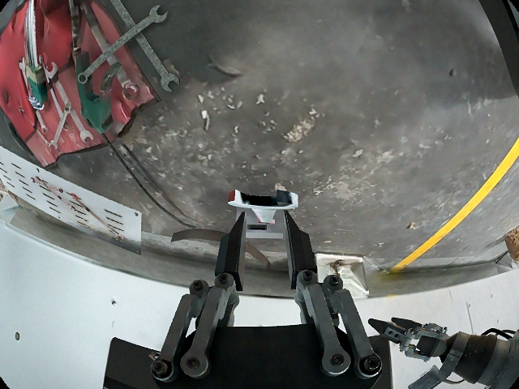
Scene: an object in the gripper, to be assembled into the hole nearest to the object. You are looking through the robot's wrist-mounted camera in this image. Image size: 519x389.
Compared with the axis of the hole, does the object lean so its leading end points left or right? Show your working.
Leading end at (266, 221)
50 mm back along its center line: (265, 219)
If it were straight, that would be at (263, 210)
The difference has a component of 1.7 px right
At about 0.86 px/mm, that's 1.7 / 0.86 = 2.0 mm
Its tail end leans asin(2.0 / 50) = 2° that way, so its leading end points left
Final answer: left
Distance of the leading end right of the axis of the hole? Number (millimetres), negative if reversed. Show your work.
Leading end at (266, 221), hole at (256, 227)
Gap along the axis ≈ 12.5 mm
Pushed straight in, it lands at (266, 224)
Its miss has a component of 9.6 px right
Scale that way ≈ 0.69 px/mm
Offset = 9.6 / 0.69 = 13.9 mm
Final answer: 13.9
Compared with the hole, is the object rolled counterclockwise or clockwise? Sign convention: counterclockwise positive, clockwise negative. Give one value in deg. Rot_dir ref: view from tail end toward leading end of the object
-1
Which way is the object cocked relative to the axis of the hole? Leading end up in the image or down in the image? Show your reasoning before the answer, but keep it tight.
Leading end at (266, 221)
50 mm back along its center line: (265, 219)
If it were straight, that would be at (263, 210)
The difference has a component of 9.0 px down in the image
At about 0.82 px/mm, that's 9.0 / 0.82 = 11.0 mm
Its tail end leans asin(11.0 / 50) = 13° that way, so its leading end points up in the image
Final answer: up
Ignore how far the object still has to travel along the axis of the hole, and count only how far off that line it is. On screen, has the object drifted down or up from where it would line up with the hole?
Up
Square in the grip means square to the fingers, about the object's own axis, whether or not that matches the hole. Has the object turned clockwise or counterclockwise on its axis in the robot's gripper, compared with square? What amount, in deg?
clockwise, 5°
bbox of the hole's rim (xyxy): [248, 224, 265, 229]
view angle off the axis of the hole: 15°
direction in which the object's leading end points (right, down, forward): [0.04, 0.17, 0.98]
